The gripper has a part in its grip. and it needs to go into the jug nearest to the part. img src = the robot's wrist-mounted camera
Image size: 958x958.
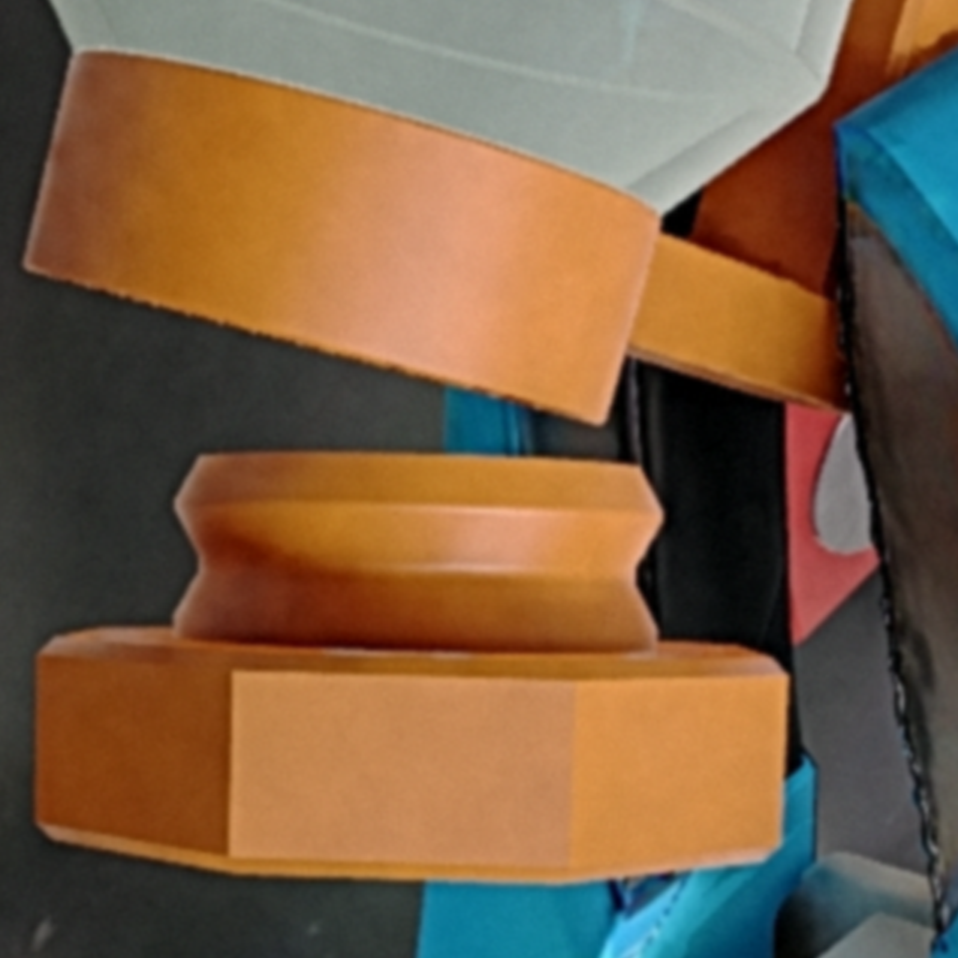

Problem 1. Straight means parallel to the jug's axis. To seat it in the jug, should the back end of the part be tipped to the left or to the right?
left
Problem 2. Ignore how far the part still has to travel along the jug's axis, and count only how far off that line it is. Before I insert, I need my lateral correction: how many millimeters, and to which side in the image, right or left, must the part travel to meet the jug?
8.3 mm, left
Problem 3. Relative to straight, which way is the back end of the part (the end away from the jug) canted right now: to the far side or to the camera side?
Camera side
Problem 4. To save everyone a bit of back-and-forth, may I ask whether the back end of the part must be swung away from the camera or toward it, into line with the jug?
Away
